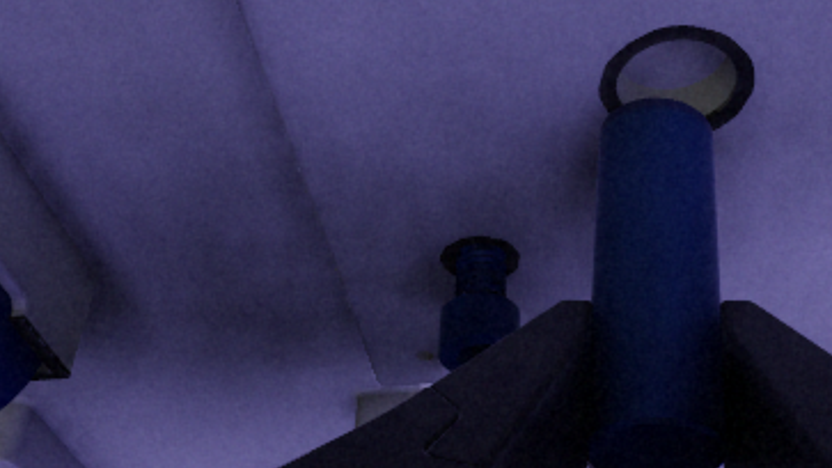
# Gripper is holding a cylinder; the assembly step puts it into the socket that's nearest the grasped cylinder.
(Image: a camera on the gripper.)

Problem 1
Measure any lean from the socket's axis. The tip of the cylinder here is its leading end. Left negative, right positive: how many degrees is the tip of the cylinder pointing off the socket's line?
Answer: 5°
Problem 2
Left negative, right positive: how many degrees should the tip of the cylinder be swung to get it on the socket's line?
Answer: -5°
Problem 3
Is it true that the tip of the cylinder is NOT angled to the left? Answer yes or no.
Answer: yes
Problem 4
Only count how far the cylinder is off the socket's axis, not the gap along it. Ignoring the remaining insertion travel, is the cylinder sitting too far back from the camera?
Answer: Yes.
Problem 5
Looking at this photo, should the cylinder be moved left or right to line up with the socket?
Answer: It should be moved right.
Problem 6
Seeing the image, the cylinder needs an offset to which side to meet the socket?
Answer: The right
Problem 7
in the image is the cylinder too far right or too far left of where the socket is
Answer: too far left
